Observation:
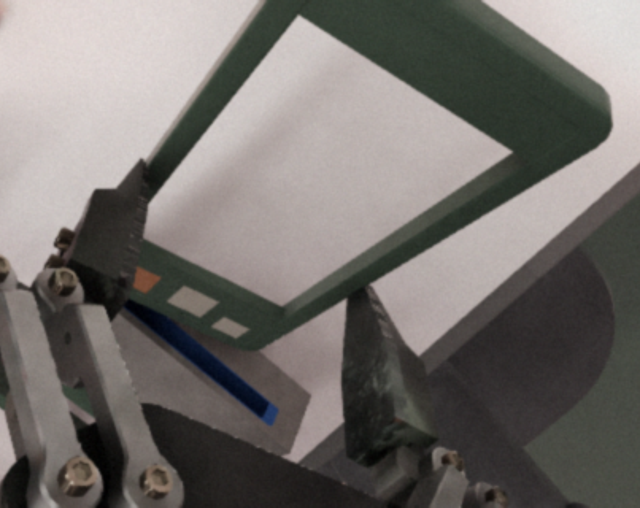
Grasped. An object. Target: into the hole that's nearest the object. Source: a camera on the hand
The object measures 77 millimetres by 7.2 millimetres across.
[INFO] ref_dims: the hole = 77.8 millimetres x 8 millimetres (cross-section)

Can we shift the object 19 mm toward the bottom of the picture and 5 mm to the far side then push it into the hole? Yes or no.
No. Tilt the object's rear end 5° toward the bottom of the picture and 8° to the far side, pivoting on its leading end. Roll it 12° clockwise, as seen from its rear end. Then make that move, and slide it straight in.
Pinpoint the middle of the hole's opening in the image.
[194, 352]
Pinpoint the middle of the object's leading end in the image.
[167, 308]
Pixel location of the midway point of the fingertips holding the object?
[257, 222]
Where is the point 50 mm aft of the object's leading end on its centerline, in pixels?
[226, 256]
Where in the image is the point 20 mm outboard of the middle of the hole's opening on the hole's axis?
[224, 336]
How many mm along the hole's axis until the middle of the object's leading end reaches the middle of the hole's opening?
5 mm
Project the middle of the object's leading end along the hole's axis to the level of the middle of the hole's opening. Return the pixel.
[160, 312]
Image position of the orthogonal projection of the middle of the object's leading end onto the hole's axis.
[201, 348]
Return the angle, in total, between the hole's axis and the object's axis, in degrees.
9°
